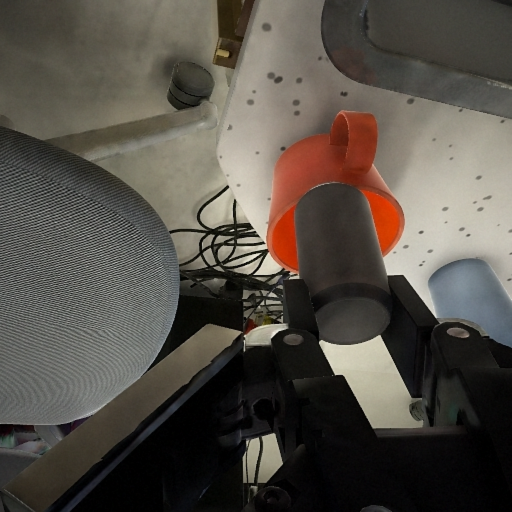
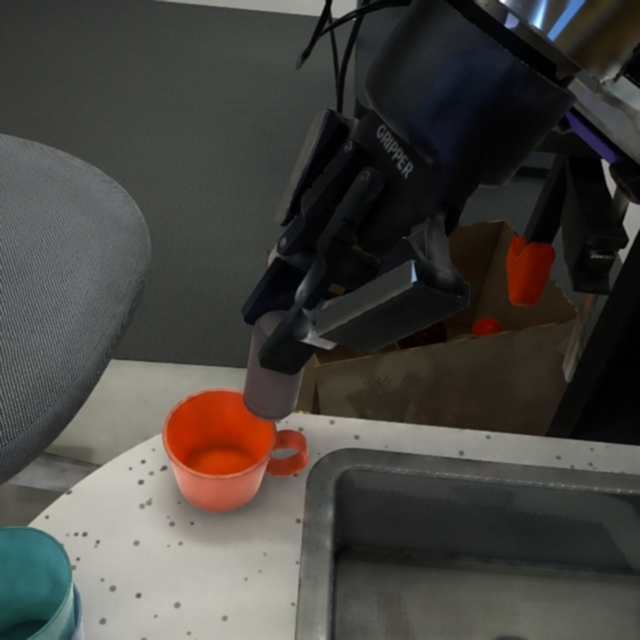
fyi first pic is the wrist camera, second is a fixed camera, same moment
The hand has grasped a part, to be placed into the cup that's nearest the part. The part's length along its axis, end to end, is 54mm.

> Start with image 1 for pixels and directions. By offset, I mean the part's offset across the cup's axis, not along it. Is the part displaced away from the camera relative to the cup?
No

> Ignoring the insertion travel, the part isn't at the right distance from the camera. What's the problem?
It's too close to the camera.

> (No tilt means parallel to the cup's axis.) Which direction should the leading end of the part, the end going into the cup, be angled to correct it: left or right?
left

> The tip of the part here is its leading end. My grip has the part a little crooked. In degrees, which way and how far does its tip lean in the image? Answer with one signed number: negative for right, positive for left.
-2°

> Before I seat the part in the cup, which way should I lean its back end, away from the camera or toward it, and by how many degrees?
Away from the camera, by 7 degrees.

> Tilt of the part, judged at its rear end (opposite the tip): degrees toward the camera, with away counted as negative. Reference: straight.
7°
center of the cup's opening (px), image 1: [335, 236]
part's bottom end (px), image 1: [330, 207]
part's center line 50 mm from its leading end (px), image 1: [348, 312]
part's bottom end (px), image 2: [268, 405]
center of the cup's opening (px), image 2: [220, 430]
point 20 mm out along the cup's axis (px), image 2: [220, 405]
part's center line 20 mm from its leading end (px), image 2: [274, 377]
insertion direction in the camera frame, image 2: [-0.09, 0.72, 0.69]
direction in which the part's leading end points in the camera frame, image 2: [-0.18, 0.77, 0.61]
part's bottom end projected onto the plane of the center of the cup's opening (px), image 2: [267, 414]
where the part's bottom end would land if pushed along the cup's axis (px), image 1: [327, 192]

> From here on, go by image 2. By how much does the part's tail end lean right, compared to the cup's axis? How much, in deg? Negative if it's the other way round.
+5

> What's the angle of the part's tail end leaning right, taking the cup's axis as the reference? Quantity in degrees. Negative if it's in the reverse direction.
+5
